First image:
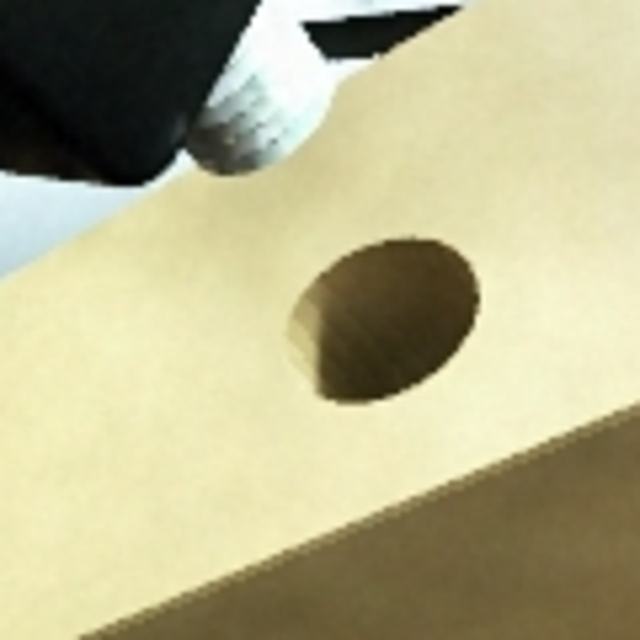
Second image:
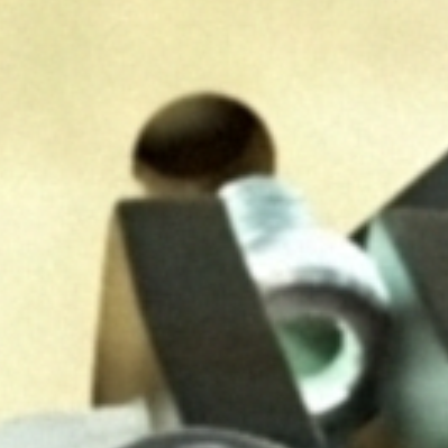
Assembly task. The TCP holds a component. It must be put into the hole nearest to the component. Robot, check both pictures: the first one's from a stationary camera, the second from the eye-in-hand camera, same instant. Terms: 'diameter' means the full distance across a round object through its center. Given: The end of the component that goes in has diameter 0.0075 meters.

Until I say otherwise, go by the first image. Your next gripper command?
Swing the component's rear end 2.1 degrees away from the viewer, pivoting on its leading end. Shift the component 1.8 mm to the left and 1.4 mm away from the viewer. Then slide it straight in.
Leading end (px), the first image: (257, 111)
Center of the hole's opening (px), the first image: (376, 318)
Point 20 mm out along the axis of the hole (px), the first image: (196, 96)
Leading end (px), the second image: (257, 227)
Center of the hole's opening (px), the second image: (204, 162)
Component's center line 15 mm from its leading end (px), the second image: (287, 307)
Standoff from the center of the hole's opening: 18.0 mm
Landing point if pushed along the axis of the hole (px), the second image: (232, 153)
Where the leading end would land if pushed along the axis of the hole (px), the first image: (416, 314)
